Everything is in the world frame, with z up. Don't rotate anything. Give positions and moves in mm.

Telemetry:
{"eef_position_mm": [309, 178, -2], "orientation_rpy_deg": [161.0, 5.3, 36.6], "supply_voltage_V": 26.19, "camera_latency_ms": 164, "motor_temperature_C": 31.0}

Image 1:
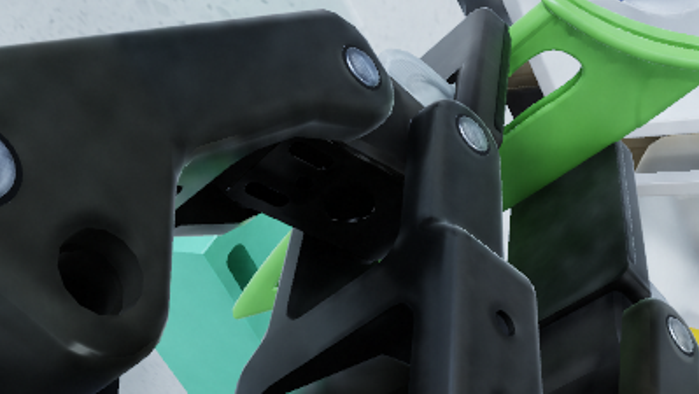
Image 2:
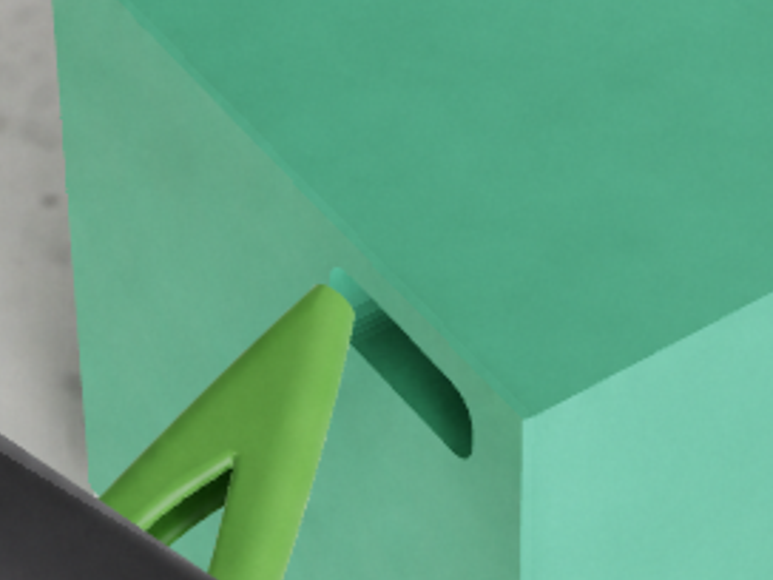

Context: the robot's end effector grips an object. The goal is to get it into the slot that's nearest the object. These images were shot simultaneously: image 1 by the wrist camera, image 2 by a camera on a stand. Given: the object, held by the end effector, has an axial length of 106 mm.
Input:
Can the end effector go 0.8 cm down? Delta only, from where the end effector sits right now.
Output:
[0, 0, -8]
